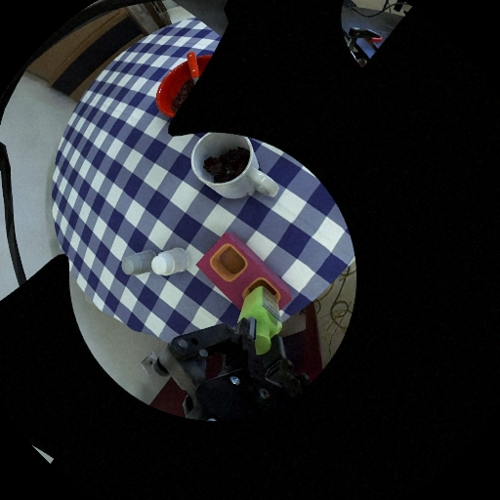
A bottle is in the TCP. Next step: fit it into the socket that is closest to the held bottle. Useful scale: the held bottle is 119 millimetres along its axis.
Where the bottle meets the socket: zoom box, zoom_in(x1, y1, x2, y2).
zoom_in(210, 270, 320, 380)
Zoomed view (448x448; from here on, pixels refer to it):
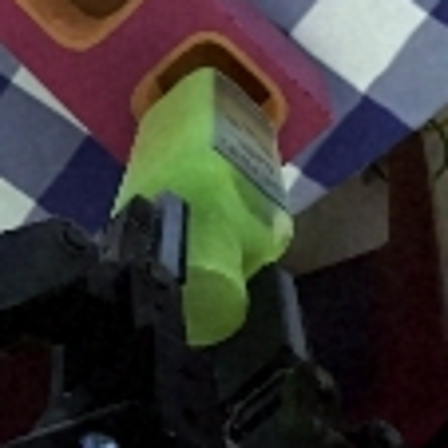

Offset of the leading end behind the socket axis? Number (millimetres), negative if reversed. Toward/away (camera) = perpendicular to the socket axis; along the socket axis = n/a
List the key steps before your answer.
Leading end at x=206, y=130, socket at x=208, y=107
Gap along the axis ≈ 3.1 mm
Pushed straight in, it lands at x=207, y=127
Its miss has a component of 19.8 px away from the viewer
Scale that way ≈ 2.66 px/mm
Offset = 19.8 / 2.66 = 7.4 mm
=> 7.4

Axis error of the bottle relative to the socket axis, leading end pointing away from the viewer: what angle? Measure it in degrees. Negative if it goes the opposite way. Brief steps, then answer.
If it were straight, the bottle would be seen about 20° from end-on
It's seen about 21° from end-on
Its tail end leans 21 - 20 = 1° away from the viewer, so its leading end points toward the viewer
=> -1

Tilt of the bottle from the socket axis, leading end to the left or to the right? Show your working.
Leading end at x=206, y=130
50 mm back along its center line: x=204, y=190
If it were straight, that would be at x=193, y=187
The difference has a component of 11.6 px to the right
At about 3.41 px/mm, that's 11.6 / 3.41 = 3.4 mm
Its tail end leans asin(3.4 / 50) = 4° that way, so its leading end points to the left
=> left
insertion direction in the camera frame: [0.13, -0.09, 0.99]
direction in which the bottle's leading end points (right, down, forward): [0.06, -0.11, 0.99]
